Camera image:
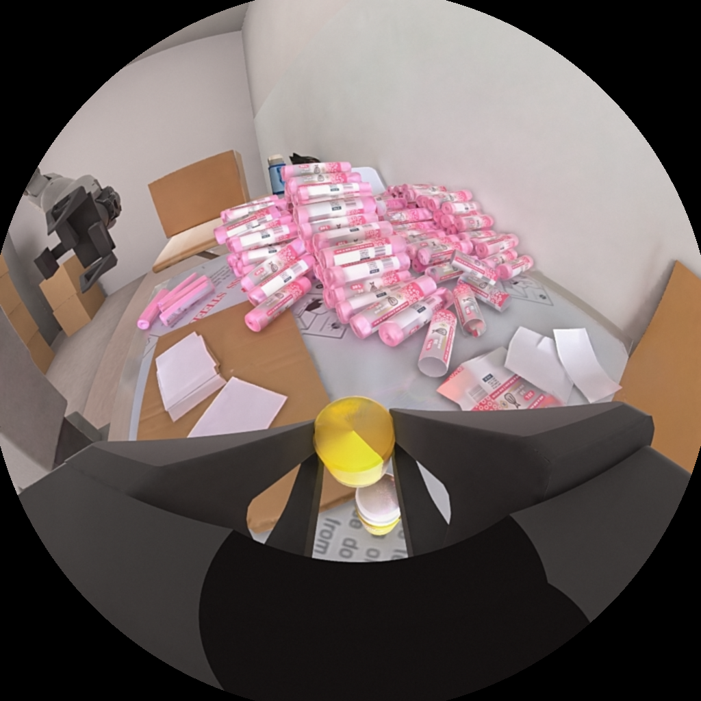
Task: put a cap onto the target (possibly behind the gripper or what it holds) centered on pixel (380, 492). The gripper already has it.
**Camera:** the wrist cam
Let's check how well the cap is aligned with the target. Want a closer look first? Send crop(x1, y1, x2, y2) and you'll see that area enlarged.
crop(290, 390, 440, 540)
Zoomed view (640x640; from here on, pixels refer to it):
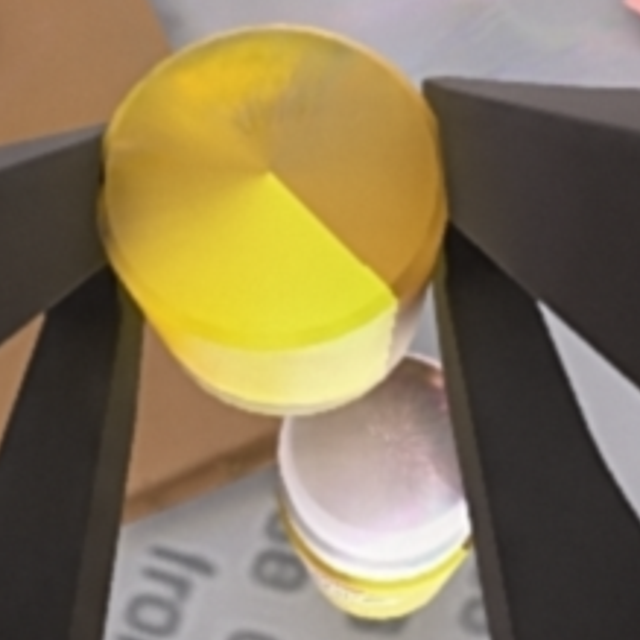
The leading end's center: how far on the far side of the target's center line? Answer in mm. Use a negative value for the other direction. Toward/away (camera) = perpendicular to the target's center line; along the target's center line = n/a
15
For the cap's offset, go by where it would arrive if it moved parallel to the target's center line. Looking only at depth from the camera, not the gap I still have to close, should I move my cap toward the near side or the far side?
Toward the near side.
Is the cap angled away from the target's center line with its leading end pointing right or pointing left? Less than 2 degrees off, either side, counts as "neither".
neither
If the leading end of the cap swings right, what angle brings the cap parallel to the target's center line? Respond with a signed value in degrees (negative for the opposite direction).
1
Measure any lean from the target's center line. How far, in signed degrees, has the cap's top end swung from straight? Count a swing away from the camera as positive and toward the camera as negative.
-5°
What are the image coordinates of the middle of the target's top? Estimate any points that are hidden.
(386, 437)
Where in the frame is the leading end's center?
(288, 285)
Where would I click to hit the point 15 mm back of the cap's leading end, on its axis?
(280, 235)
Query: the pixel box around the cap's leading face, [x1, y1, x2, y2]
[154, 163, 423, 414]
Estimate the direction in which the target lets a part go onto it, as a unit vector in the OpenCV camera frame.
[0.10, 0.71, 0.70]
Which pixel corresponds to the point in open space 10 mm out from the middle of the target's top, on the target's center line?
(387, 412)
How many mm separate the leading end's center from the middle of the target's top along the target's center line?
Unclear when looking along the axis: about 0 to 9 mm. A look from the side would help.
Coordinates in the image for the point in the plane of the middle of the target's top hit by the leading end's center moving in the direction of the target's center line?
(291, 299)
